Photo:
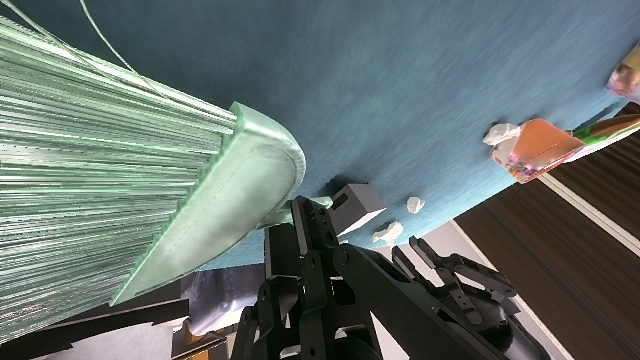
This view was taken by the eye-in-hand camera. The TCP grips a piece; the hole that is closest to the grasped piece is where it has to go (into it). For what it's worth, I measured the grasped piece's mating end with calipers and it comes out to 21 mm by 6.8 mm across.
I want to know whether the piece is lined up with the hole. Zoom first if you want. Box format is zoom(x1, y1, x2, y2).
zoom(250, 160, 370, 280)
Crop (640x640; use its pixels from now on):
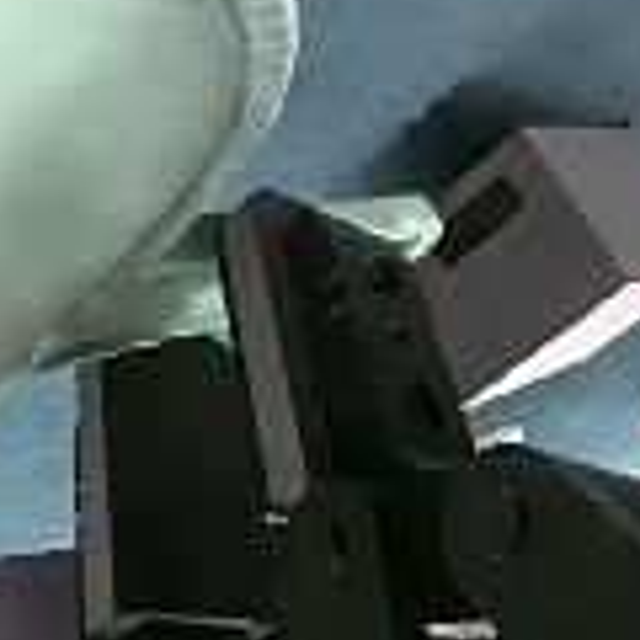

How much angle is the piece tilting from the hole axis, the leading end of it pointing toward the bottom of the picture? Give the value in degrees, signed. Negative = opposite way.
-1

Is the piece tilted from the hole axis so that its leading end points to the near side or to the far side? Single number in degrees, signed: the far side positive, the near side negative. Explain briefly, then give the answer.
If it were straight, the piece would be seen about 33° from end-on
It's seen about 29° from end-on
Its back end leans 33 - 29 = 4° to the near side, so its leading end points to the far side
Final answer: +4

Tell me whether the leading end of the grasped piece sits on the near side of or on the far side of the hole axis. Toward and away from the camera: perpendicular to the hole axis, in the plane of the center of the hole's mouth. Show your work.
Leading end at (411, 238), hole at (475, 221)
Gap along the axis ≈ 26.5 mm
Pushed straight in, it lands at (484, 228)
Its miss has a component of 8.6 px to the near side
Scale that way ≈ 4.53 px/mm
Offset = 8.6 / 4.53 = 1.9 mm
Final answer: Near side
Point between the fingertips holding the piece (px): (232, 332)
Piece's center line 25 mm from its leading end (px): (332, 253)
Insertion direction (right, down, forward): [0.56, 0.03, 0.82]
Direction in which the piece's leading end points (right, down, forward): [0.51, 0.02, 0.86]
